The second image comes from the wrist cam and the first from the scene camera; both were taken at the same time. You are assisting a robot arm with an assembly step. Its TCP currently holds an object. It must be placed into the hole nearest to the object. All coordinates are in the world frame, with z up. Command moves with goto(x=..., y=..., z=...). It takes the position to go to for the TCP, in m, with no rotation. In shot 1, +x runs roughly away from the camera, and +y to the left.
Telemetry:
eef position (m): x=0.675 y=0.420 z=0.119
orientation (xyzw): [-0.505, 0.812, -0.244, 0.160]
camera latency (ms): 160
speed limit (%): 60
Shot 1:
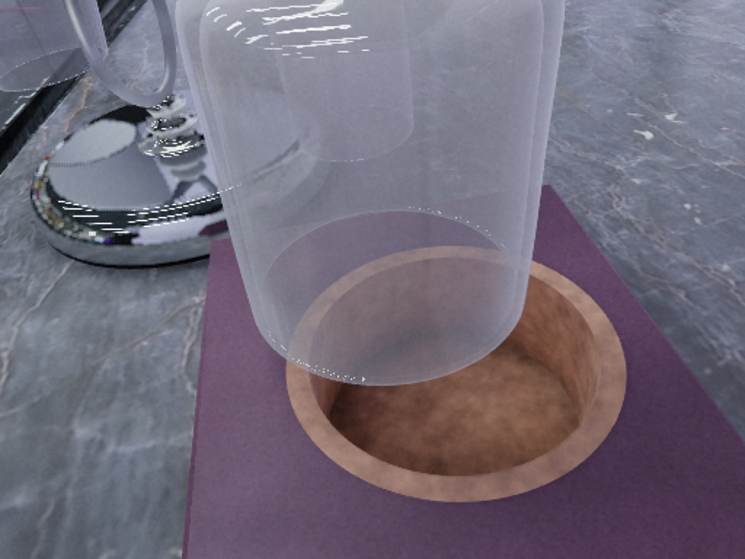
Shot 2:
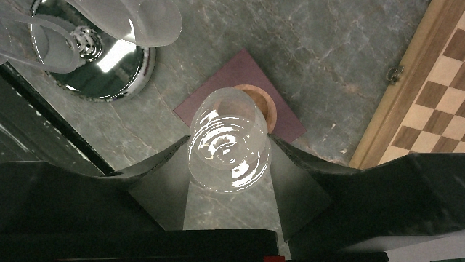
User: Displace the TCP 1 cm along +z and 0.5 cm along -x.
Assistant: goto(x=0.670, y=0.420, z=0.129)
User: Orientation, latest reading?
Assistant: [-0.505, 0.812, -0.244, 0.160]
